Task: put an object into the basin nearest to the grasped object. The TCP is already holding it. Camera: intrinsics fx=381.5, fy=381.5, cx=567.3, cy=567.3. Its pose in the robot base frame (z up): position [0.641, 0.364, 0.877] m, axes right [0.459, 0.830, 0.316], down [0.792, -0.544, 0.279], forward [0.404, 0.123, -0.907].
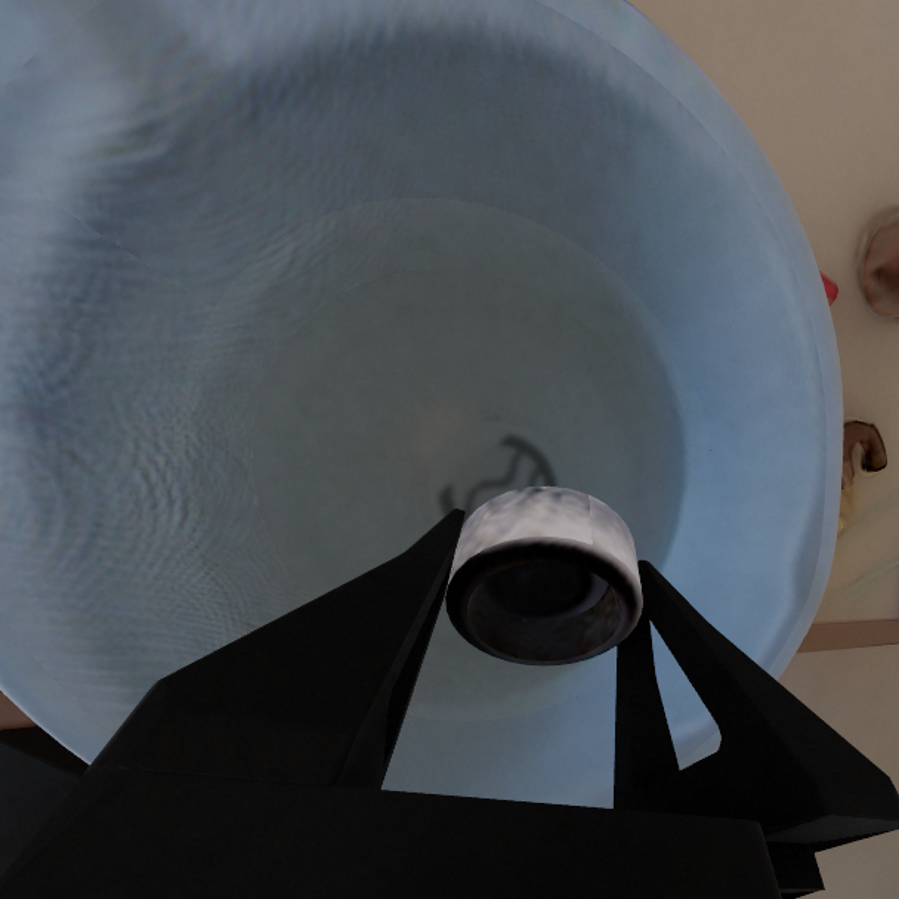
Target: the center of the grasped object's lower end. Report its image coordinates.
(546,563)

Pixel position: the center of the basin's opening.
(521,520)

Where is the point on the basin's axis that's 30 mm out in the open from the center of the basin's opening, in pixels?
(543,538)

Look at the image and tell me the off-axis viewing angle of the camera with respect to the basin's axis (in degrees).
15

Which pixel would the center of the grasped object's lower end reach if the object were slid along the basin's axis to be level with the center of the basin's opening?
(531,548)

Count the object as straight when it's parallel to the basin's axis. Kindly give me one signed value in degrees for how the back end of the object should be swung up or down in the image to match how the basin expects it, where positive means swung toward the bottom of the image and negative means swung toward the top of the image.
-26°

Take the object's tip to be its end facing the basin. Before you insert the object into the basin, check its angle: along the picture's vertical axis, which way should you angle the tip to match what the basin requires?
Down

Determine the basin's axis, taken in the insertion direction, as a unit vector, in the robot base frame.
[0.00, 0.00, -1.00]

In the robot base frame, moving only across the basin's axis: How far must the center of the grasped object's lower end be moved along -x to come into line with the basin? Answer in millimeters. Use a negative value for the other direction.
10.7

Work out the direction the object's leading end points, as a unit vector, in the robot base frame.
[-0.26, 0.44, -0.86]

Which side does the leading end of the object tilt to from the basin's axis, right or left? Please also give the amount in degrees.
15° right

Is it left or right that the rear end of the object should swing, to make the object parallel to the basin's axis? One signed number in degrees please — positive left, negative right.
-15

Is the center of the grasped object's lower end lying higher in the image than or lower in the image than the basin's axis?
lower

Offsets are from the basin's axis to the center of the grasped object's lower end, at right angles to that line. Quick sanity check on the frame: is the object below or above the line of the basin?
Below

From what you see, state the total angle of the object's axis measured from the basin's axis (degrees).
31

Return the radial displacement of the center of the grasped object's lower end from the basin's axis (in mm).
10.9
